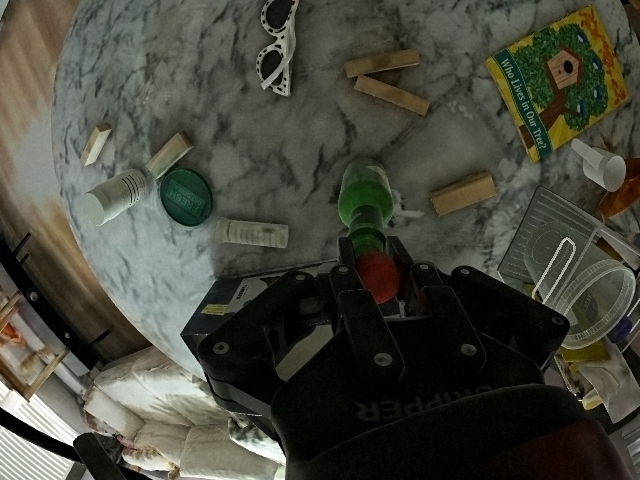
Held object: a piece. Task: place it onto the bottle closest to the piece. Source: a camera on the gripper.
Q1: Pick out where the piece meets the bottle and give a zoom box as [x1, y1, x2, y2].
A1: [330, 180, 450, 300]
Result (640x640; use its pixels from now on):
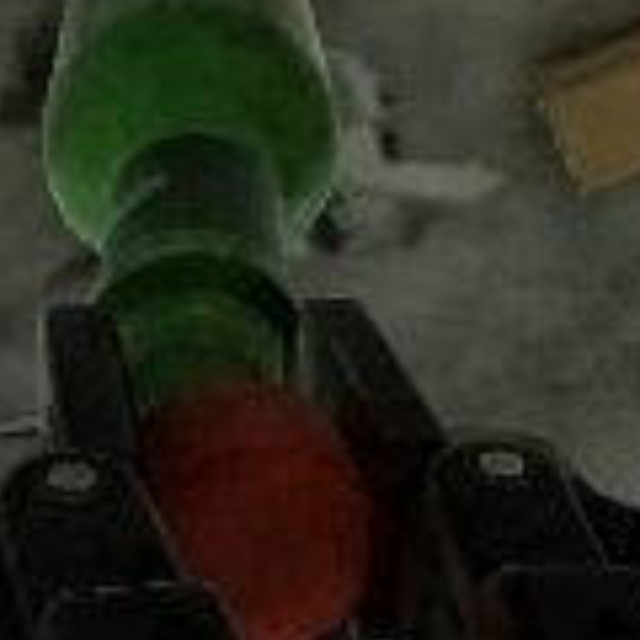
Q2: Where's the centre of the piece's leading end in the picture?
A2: (227, 485)
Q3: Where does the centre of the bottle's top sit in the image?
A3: (193, 426)
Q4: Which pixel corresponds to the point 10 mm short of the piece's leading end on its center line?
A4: (246, 535)
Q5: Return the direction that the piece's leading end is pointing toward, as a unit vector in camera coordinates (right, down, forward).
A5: [-0.02, -0.38, 0.92]
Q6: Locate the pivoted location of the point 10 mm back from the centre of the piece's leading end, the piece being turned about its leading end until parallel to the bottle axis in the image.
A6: (228, 546)
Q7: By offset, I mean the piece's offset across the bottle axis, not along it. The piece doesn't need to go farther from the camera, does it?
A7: Yes, it does.
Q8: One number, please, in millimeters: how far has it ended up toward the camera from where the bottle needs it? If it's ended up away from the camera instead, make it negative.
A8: +6.3 mm
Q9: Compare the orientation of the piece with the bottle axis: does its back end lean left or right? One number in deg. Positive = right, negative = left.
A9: 9.7
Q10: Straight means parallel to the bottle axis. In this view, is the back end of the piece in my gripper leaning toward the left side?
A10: No
